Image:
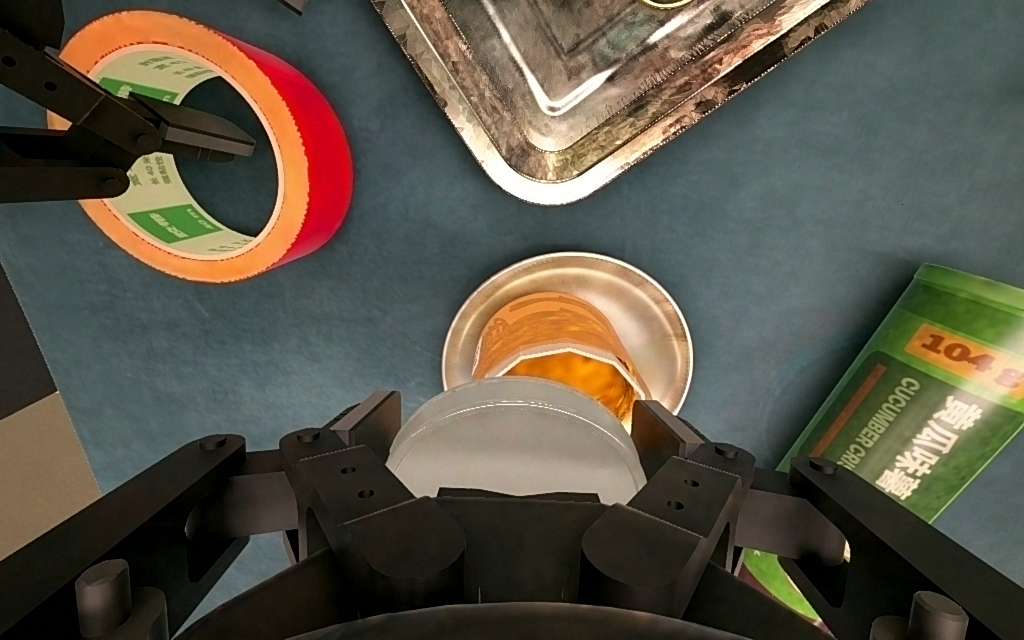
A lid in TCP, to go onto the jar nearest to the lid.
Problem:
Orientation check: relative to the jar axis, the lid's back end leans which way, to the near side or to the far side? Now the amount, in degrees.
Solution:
far side, 1°
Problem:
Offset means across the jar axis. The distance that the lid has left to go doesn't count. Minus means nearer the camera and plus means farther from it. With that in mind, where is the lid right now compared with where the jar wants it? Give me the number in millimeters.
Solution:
-8.6 mm
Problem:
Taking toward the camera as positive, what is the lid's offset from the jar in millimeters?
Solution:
8.6 mm
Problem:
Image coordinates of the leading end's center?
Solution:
[513, 485]
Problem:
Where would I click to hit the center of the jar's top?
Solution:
[559, 428]
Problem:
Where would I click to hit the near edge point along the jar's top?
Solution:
[555, 348]
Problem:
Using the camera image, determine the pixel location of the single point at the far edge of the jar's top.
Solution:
[563, 497]
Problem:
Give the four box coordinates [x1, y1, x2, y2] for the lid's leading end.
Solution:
[386, 375, 639, 573]
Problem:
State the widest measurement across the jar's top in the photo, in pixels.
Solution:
177 px
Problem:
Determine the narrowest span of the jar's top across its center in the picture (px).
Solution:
146 px
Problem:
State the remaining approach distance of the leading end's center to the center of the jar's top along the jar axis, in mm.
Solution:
41.0 mm
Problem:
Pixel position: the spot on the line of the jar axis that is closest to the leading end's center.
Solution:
[571, 502]
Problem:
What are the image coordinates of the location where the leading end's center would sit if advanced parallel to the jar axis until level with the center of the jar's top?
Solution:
[513, 414]
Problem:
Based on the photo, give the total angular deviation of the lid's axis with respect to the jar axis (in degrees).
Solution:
1°
